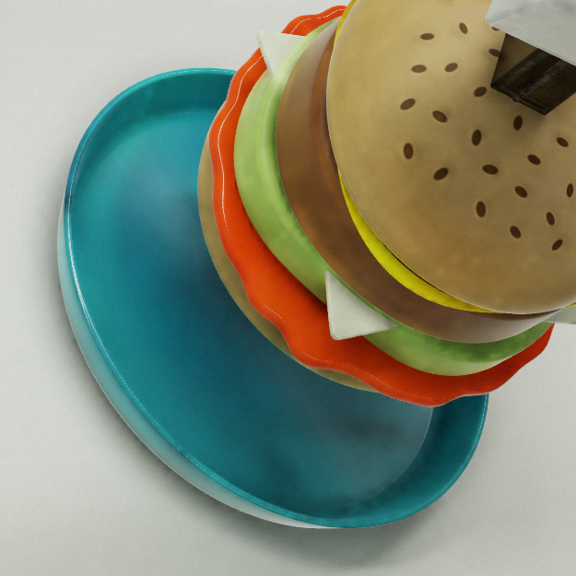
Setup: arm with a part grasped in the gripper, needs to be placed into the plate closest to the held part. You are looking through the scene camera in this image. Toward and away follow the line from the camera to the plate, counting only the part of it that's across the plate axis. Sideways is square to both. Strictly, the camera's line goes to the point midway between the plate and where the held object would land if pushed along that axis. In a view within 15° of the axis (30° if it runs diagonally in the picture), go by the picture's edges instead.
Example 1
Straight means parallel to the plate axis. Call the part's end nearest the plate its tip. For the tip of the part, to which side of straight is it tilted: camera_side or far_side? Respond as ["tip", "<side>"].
["tip", "far_side"]
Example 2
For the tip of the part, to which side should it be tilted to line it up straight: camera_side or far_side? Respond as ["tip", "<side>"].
["tip", "camera_side"]
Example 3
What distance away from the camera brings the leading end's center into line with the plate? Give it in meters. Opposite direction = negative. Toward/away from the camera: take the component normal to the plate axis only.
-0.011
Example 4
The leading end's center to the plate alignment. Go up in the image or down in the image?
Down
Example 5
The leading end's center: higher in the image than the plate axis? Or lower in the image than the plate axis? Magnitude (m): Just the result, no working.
Higher, 0.002 m
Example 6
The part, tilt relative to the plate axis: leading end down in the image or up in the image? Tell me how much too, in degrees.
Up, 3 deg
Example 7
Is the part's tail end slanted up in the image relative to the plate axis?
No
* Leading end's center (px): [353, 224]
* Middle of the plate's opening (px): [286, 290]
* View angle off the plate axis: 47 deg
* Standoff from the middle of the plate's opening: 0.014 m
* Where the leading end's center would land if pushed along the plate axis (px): [309, 259]
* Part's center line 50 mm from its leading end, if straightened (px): [516, 93]
